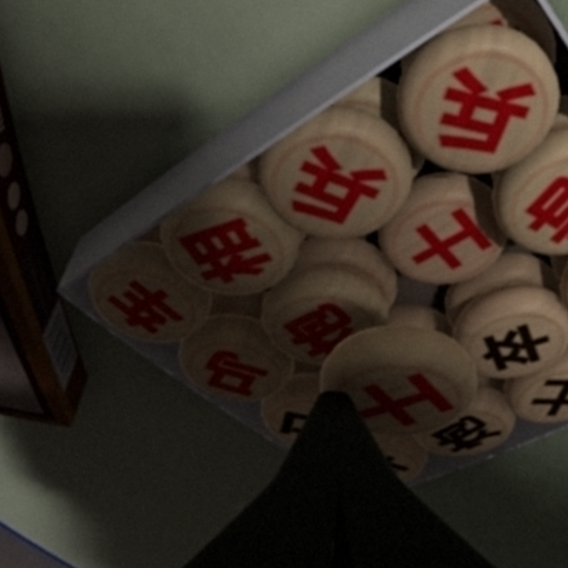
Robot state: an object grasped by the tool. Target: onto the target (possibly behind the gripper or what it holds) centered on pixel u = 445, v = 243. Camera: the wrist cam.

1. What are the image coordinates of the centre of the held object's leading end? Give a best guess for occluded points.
[398, 365]

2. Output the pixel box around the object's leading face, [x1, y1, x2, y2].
[327, 319, 471, 403]

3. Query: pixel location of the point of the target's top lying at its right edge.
[507, 237]

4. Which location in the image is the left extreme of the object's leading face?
[327, 367]

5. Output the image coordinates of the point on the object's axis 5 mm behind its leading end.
[398, 388]

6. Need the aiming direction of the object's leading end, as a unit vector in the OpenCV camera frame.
[0.09, -0.61, 0.79]

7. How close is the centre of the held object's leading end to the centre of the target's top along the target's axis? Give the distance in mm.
26.4 mm

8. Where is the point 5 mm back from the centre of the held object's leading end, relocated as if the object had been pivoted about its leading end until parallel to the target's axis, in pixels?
[399, 388]

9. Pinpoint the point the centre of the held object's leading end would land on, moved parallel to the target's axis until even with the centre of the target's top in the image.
[394, 261]

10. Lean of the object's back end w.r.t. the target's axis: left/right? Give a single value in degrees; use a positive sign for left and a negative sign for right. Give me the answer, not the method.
2

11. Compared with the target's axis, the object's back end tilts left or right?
Left

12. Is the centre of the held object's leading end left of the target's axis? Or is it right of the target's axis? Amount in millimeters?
Left, 10.4 mm

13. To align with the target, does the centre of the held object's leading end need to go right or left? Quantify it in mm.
Right, 10.4 mm

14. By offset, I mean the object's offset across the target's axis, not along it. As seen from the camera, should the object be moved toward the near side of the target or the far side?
near
